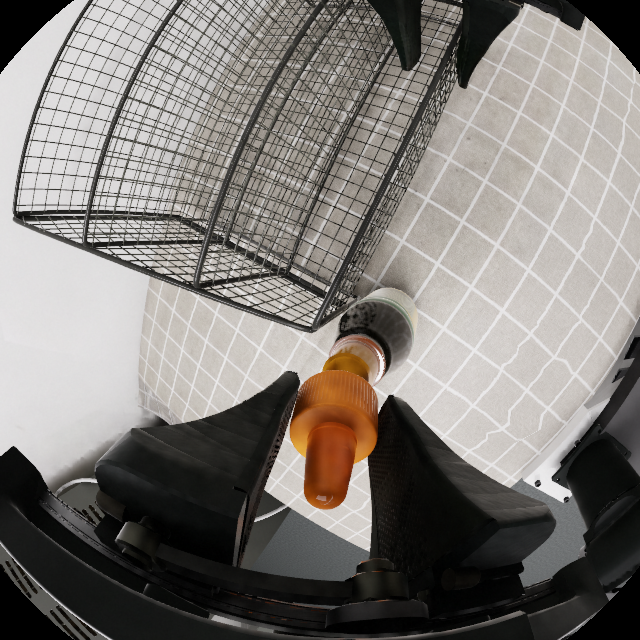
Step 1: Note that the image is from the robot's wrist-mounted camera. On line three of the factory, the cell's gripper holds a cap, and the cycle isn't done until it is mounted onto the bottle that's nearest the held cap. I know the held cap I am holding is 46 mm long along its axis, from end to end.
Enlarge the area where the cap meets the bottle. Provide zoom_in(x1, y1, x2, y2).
zoom_in(210, 340, 430, 560)
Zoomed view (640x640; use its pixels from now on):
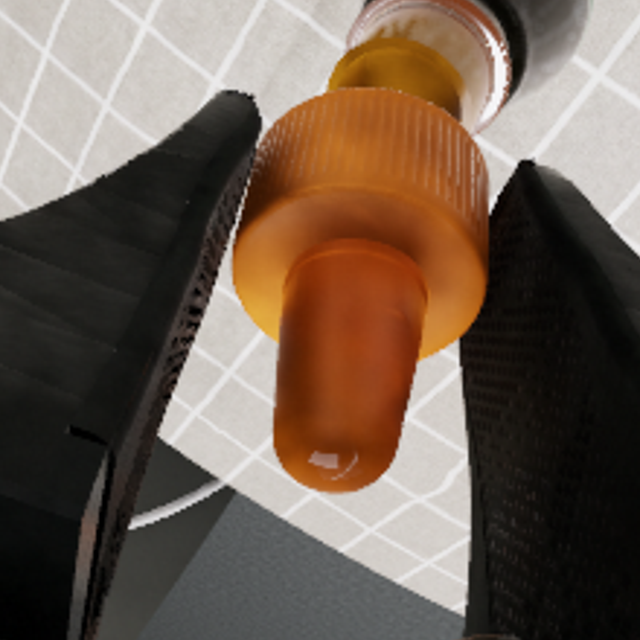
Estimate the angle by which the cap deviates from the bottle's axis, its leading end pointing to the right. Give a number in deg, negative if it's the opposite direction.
-14
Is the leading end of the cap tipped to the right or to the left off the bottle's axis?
Left
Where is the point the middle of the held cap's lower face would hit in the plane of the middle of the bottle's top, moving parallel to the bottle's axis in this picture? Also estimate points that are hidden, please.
[421, 109]
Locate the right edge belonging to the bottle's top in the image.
[472, 120]
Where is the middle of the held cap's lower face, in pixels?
[369, 188]
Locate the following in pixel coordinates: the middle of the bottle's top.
[397, 109]
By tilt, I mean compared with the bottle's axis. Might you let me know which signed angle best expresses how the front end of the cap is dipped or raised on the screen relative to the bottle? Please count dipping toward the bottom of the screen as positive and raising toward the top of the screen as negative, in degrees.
-6°
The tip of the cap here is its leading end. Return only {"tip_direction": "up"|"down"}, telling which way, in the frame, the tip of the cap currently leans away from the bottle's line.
{"tip_direction": "up"}
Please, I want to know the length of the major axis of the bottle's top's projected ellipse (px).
153 px
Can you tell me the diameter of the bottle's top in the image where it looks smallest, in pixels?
133 px
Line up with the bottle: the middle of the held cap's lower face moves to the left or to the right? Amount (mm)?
Left, 4.1 mm
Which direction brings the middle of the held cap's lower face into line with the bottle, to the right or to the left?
Left
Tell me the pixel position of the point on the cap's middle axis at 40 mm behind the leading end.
[333, 429]
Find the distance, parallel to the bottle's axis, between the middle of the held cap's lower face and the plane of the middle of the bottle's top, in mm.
26.7 mm
